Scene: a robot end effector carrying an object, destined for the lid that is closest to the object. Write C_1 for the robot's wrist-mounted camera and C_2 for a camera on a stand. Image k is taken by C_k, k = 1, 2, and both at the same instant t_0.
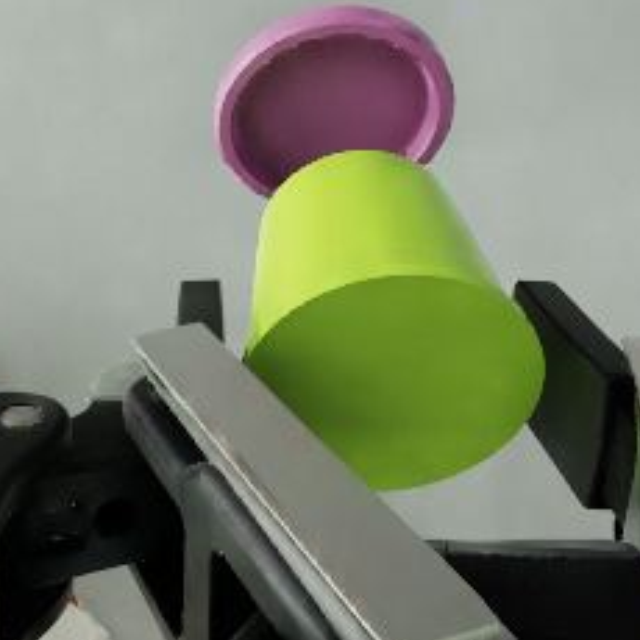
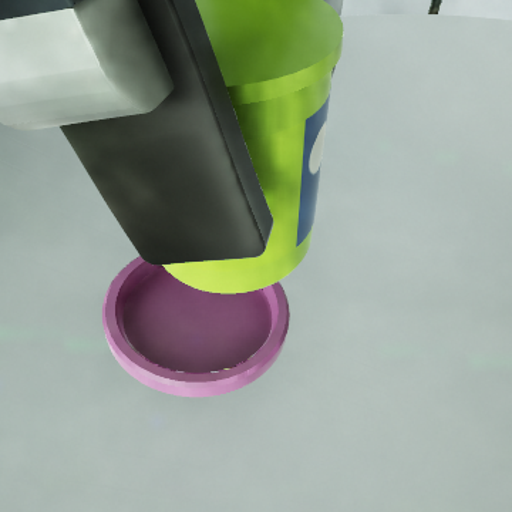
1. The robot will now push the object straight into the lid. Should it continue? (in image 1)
No. Tilt the object's back end 3° left and 7° away from the camera, pivoting on its leading end. Shift the object 9.4 mm toward the camera. Then push it straight in.
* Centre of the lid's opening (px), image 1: (333, 121)
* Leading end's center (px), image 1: (355, 226)
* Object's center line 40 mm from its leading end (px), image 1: (394, 362)
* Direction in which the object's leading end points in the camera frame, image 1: [-0.04, -0.51, 0.86]
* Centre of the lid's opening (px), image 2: (198, 304)
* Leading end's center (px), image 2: (235, 238)
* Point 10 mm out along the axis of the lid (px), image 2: (196, 278)
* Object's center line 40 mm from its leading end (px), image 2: (212, 57)
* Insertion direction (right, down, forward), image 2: [-0.18, 0.59, 0.78]
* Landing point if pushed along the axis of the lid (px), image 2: (234, 305)
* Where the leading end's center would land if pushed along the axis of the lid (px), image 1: (341, 156)
